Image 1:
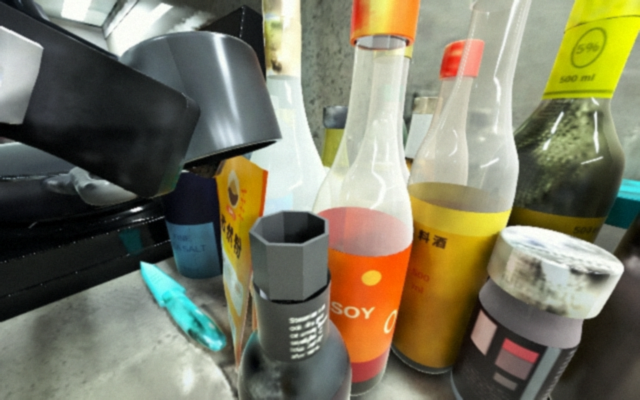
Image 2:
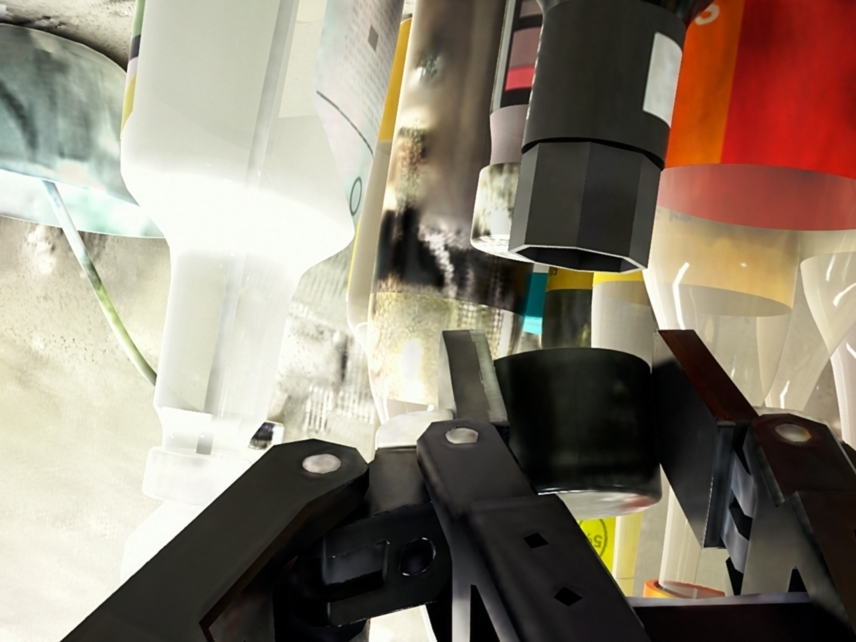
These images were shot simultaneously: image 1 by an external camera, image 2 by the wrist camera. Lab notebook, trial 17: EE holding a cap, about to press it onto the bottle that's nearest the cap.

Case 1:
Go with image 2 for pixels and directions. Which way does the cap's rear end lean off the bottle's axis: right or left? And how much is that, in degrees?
Right, 12°

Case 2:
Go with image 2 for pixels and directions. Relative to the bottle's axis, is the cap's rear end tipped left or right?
Right

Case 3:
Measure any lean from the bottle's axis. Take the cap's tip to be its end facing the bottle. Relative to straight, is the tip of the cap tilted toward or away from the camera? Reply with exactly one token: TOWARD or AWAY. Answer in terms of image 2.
AWAY

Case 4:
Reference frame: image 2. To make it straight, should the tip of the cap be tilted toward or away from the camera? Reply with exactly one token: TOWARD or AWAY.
TOWARD

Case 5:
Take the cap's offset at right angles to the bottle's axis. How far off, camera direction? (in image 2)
18.1 mm too close to the camera.
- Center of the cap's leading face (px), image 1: (226, 156)
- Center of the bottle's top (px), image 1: (291, 225)
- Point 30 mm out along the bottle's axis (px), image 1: (288, 137)
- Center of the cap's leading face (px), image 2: (558, 375)
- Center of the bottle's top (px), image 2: (576, 259)
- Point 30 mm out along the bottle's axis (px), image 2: (555, 404)
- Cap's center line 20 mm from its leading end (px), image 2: (567, 483)
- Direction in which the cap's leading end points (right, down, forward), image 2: [-0.03, -0.94, 0.34]
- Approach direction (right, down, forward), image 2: [0.15, -0.98, 0.08]
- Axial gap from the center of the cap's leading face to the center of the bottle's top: 24.9 mm
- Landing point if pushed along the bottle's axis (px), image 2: (577, 243)
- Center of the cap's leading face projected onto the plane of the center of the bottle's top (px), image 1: (236, 232)
